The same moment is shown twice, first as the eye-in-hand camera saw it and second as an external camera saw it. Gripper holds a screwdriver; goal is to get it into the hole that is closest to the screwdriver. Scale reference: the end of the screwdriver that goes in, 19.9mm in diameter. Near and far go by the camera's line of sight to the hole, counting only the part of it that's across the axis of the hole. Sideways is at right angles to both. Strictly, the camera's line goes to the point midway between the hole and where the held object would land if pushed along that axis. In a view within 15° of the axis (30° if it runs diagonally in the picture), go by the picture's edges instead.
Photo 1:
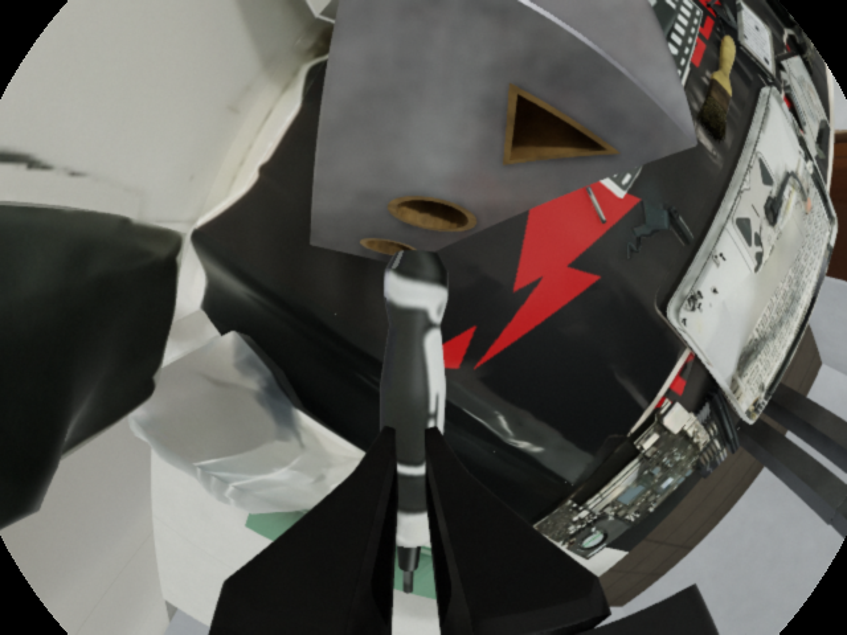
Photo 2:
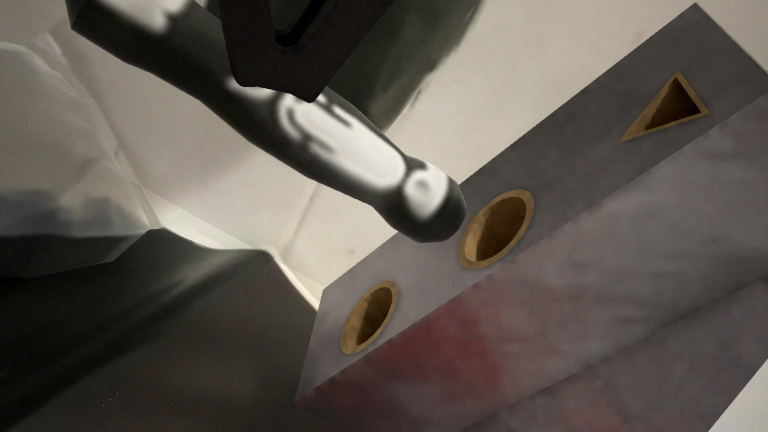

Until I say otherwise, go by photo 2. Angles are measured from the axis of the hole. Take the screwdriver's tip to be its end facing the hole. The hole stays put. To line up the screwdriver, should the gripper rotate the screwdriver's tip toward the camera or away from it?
Rotate the tip 8° toward the camera.
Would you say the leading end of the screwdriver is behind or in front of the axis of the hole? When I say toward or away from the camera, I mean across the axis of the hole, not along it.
Behind
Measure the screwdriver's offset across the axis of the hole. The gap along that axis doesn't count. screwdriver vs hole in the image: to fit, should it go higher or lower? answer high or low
high
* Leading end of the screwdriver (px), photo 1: (417, 254)
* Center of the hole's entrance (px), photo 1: (431, 215)
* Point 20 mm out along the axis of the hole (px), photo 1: (419, 279)
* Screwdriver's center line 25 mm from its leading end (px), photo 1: (414, 333)
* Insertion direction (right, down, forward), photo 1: [0.18, -0.98, 0.05]
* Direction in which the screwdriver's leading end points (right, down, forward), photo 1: [0.03, -1.00, -0.03]
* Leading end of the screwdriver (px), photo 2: (447, 219)
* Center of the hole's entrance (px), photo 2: (494, 228)
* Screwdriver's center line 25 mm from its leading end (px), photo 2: (380, 174)
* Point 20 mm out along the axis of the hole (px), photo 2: (444, 184)
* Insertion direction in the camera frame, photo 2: [0.73, 0.59, 0.35]
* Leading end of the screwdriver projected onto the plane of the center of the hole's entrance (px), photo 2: (474, 242)
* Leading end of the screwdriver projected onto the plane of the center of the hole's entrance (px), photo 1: (423, 221)
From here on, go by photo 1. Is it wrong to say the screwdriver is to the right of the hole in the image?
Yes
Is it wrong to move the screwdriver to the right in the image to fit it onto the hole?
No
